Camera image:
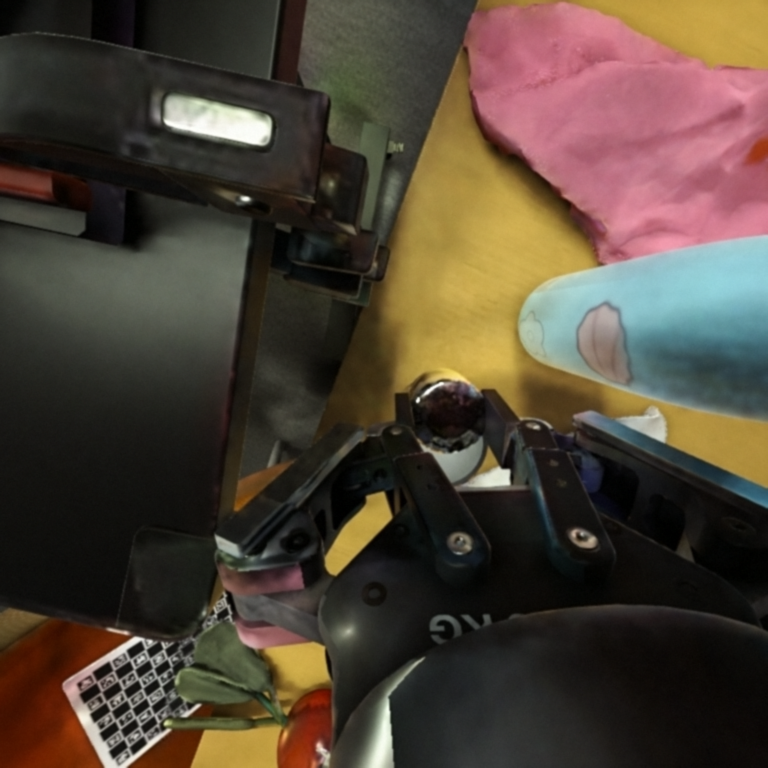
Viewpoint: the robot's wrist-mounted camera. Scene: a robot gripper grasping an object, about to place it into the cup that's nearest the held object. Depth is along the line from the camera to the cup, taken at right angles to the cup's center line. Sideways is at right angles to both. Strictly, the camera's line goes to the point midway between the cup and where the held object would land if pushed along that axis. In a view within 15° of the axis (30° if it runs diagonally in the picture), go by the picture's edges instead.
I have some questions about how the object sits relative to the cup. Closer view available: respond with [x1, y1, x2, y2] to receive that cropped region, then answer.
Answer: [170, 290, 480, 600]
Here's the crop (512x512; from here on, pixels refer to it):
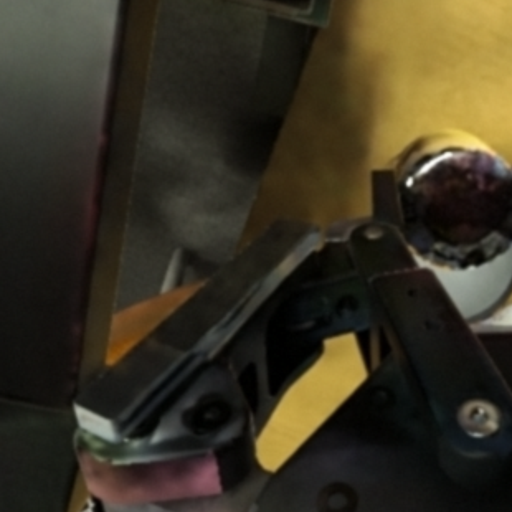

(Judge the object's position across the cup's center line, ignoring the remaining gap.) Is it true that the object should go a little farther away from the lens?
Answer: Yes
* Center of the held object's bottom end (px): (445, 184)
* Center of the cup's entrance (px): (445, 256)
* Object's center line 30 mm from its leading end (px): (460, 211)
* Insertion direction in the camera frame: [0.03, -0.20, 0.98]
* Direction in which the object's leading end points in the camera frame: [0.03, -0.21, 0.98]
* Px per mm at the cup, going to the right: 2.7
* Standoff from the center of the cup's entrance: 11 mm
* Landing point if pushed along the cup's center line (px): (441, 176)
